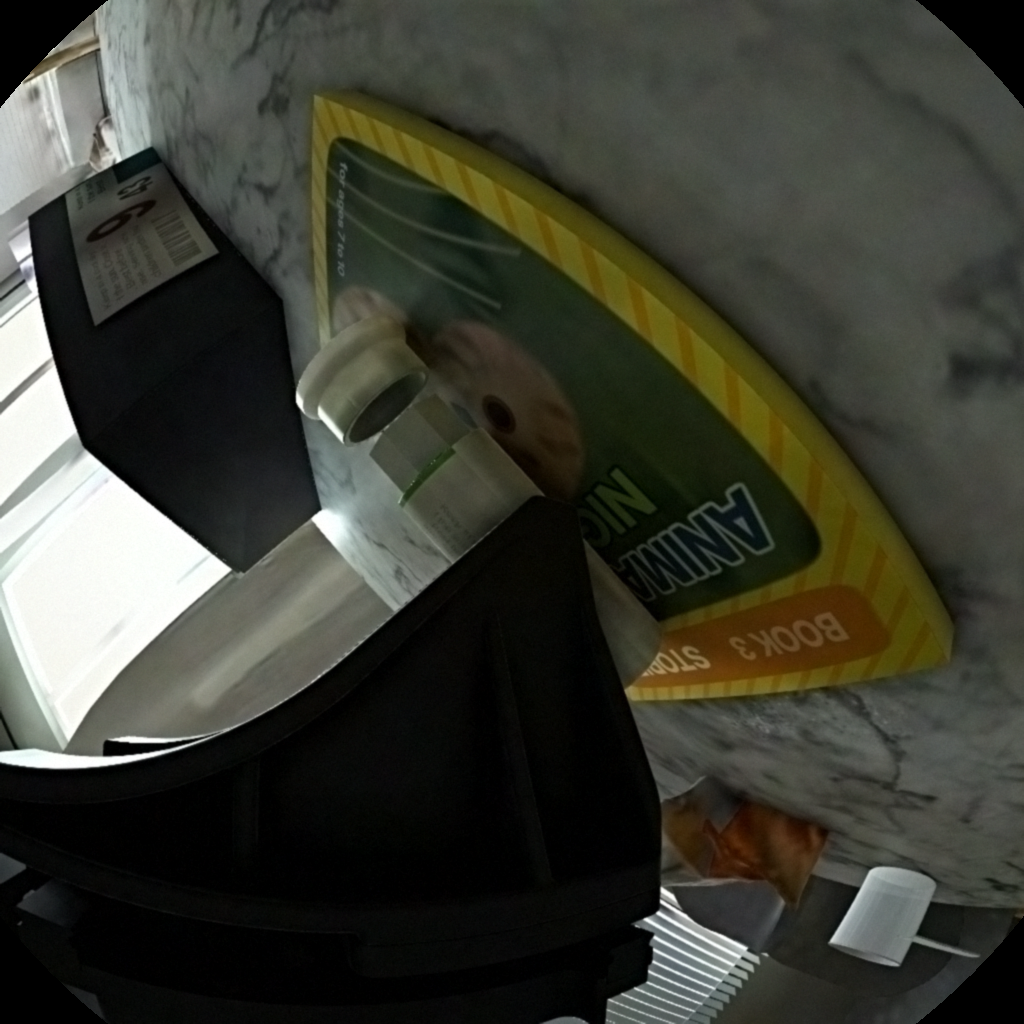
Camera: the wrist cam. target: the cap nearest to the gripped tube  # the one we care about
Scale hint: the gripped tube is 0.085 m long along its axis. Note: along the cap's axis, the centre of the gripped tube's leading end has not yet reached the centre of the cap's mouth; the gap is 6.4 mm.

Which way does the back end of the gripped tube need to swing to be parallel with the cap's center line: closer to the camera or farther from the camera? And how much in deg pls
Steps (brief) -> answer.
If it were straight, the gripped tube would be seen about 76° from end-on
It's seen about 76° from end-on
Its back end leans 76 - 76 = 0°
So: 0 deg
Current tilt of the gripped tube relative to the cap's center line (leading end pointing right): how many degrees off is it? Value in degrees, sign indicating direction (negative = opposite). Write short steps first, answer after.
Leading end at [404, 426]
50 mm back along its center line: [537, 571]
If it were straight, that would be at [537, 570]
The difference has a component of 1.1 px left
At about 3.92 px/mm, that's 1.1 / 3.92 = 0.3 mm
Its back end leans asin(0.3 / 50) = 0° that way
So: 0
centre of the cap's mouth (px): [387, 408]
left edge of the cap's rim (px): [351, 442]
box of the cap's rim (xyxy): [349, 371, 425, 442]
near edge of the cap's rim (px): [377, 396]
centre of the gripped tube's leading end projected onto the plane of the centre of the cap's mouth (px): [389, 409]
